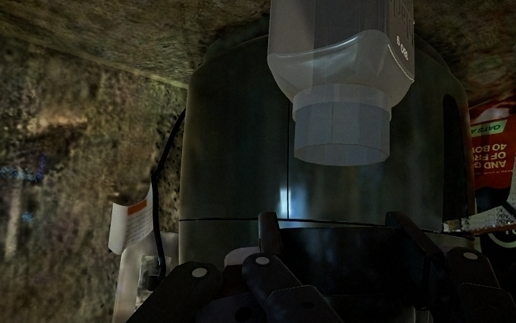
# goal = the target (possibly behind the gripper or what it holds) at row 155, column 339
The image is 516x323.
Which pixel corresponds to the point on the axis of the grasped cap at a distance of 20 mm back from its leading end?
x=337, y=281

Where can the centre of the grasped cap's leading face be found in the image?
x=334, y=228

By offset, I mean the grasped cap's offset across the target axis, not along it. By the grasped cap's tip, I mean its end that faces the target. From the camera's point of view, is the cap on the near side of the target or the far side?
The near side.

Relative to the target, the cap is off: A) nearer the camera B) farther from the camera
A

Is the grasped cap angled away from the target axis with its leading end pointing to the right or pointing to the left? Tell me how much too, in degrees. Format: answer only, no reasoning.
left, 5°

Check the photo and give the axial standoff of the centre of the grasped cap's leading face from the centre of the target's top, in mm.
32.0 mm

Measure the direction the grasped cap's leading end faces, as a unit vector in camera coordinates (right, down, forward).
[-0.02, -0.98, 0.21]

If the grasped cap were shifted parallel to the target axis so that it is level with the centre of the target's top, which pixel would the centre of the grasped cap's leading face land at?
x=336, y=149

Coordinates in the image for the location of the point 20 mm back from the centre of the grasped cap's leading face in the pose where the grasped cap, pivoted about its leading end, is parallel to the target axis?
x=332, y=281

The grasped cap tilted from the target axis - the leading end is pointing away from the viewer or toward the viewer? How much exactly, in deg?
toward, 1°

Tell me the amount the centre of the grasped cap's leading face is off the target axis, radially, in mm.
11.6 mm

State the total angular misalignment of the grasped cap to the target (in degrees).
5°
